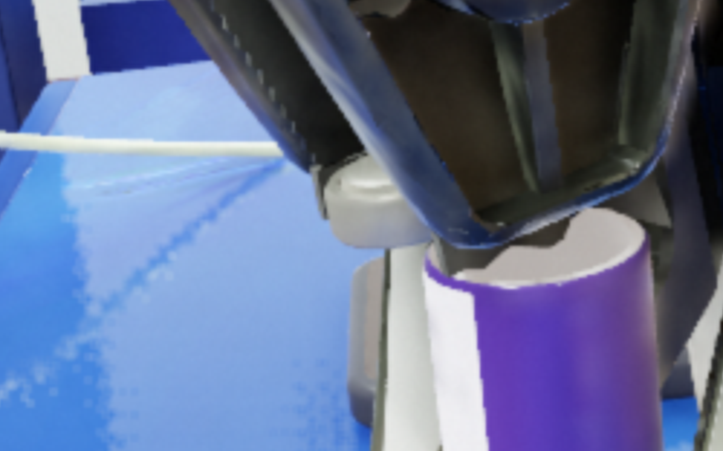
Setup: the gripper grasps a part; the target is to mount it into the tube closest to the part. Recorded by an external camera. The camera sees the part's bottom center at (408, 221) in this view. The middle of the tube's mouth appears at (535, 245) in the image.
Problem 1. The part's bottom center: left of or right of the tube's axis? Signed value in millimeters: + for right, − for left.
-6.9

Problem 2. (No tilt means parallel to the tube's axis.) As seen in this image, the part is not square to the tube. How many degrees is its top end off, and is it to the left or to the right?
4 degrees, to the left

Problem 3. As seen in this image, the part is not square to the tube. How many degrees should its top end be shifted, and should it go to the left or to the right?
4 degrees, to the right
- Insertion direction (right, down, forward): [0.14, 0.89, 0.43]
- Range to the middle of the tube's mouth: 15.0 cm
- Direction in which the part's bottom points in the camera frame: [0.21, 0.89, 0.41]
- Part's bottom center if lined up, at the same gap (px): (531, 206)
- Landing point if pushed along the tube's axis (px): (413, 260)
